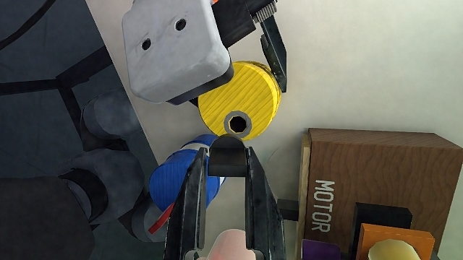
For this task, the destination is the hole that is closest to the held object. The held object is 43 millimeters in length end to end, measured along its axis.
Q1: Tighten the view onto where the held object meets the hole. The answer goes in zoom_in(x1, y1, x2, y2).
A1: zoom_in(170, 100, 270, 200)
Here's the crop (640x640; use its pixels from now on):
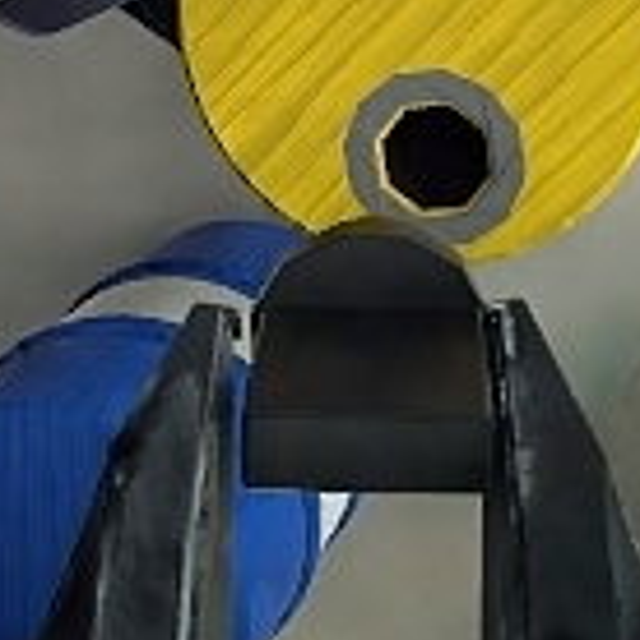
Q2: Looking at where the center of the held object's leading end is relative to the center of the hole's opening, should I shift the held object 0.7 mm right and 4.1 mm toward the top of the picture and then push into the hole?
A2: Not yet. Swing the held object's rear end 14° left and 3° toward the top of the picture, pivoting on its leading end. Then make that move, and push it straight in.
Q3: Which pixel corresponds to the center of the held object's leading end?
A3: (375, 254)
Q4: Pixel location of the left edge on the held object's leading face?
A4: (326, 254)
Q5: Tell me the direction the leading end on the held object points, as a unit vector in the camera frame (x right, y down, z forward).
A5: [0.01, -0.33, 0.94]
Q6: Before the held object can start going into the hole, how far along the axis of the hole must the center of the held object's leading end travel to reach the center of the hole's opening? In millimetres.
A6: 24.0 mm
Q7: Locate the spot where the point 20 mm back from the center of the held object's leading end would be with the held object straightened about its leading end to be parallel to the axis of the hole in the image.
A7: (319, 321)
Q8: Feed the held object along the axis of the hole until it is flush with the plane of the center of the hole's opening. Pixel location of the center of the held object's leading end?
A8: (427, 192)
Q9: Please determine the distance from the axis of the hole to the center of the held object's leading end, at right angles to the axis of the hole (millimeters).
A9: 4.1
